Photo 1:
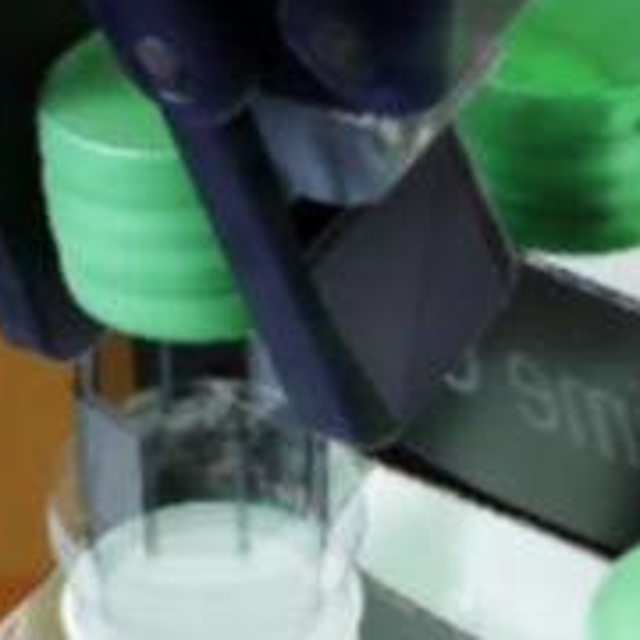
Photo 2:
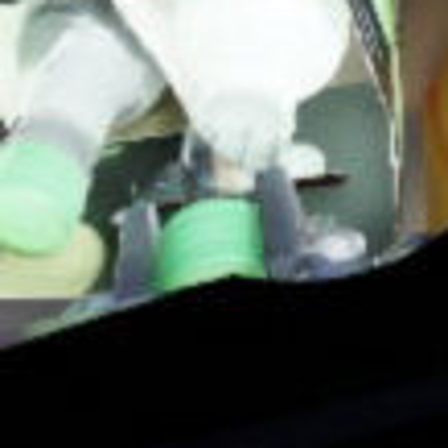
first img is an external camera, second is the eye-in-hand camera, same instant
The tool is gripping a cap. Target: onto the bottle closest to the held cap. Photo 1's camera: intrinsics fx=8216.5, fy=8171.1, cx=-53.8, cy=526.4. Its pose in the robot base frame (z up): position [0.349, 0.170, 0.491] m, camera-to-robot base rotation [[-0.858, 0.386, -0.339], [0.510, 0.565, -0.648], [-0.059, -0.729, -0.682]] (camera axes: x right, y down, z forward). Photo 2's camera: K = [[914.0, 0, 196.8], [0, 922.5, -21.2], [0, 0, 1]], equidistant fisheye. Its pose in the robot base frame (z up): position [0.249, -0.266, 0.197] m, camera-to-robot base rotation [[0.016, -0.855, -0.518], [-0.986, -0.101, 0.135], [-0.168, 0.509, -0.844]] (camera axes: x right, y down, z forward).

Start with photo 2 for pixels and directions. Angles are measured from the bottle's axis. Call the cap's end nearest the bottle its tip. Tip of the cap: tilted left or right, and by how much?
Left by 12°

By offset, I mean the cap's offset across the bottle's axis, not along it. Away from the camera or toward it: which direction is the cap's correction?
Toward the camera.

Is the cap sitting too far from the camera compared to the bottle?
Yes
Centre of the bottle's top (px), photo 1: (198, 358)
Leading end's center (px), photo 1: (225, 262)
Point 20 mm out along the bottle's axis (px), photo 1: (189, 169)
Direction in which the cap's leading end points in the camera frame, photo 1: [0.17, 0.83, 0.53]
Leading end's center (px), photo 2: (219, 237)
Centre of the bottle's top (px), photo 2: (227, 199)
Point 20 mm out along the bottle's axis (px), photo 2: (213, 267)
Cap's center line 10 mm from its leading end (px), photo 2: (222, 272)
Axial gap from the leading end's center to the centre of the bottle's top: 9 mm
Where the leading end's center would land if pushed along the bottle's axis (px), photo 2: (226, 207)
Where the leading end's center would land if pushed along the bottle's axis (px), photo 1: (229, 348)
